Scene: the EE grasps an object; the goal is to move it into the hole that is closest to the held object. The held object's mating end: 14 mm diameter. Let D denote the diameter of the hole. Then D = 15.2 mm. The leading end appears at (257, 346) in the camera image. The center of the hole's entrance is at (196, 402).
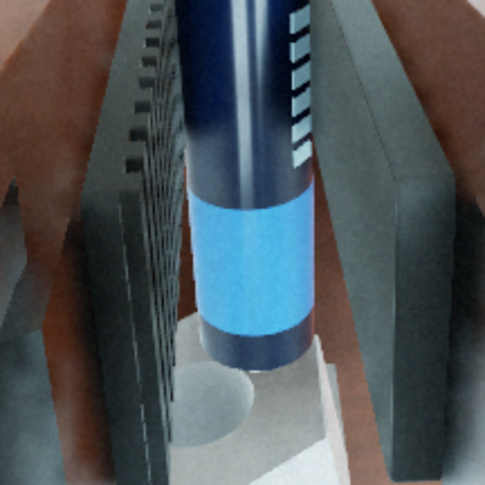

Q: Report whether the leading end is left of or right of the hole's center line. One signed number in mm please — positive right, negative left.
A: 9
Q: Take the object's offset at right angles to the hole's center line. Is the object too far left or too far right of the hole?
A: right
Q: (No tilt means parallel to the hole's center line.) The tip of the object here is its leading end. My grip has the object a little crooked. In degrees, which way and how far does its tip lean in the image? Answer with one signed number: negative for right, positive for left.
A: 10°
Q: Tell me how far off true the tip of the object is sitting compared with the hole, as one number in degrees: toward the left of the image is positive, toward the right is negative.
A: 10°
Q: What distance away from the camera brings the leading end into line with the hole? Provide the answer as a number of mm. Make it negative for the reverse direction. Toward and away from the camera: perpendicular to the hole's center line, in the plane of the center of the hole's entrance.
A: 2
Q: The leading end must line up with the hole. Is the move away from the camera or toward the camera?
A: away
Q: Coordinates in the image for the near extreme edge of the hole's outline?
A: (207, 444)
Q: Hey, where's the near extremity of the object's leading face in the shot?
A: (269, 380)
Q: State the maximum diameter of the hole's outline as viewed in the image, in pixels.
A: 118 px
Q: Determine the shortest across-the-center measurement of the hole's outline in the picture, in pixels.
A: 81 px
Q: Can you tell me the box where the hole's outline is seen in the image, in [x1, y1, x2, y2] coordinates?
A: [139, 361, 253, 447]
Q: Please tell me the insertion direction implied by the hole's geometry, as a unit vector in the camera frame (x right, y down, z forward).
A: [0.23, 0.80, 0.55]
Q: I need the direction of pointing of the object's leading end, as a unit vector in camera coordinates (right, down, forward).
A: [0.06, 0.84, 0.54]
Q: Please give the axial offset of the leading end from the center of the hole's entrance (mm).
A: 8 mm
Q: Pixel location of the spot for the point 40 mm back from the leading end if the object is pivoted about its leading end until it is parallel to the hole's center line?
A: (177, 60)
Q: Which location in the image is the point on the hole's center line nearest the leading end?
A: (181, 358)
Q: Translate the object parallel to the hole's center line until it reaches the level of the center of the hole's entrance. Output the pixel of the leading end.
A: (269, 391)
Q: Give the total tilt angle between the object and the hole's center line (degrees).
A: 10 degrees
